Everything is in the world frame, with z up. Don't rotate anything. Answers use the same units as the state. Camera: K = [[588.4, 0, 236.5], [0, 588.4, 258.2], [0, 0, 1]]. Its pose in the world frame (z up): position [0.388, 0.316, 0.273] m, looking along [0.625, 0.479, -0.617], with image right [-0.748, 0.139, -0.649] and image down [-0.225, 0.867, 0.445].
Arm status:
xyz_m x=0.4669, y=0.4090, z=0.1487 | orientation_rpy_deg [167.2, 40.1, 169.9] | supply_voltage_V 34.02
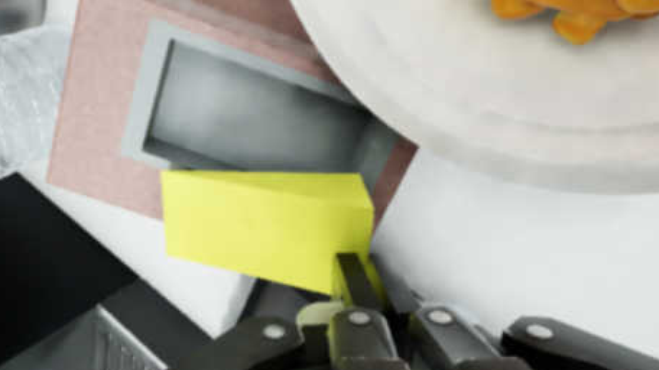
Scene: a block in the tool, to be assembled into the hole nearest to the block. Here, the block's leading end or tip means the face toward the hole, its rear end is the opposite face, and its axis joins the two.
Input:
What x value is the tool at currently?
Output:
0.4669 m
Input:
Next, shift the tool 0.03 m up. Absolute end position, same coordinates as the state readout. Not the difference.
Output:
x=0.4669, y=0.4090, z=0.1787
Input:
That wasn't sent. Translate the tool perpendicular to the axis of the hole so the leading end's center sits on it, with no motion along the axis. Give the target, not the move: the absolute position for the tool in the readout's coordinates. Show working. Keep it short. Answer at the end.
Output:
Now at x=0.4669, y=0.4090, z=0.1487
Move by x=-0.0022, y=-0.0245, z=-0.0016
x: 0.4669 - 0.0022 = 0.4647
y: 0.4090 - 0.0245 = 0.3845
z: 0.1487 - 0.0016 = 0.1471
Answer: x=0.4647, y=0.3845, z=0.1471
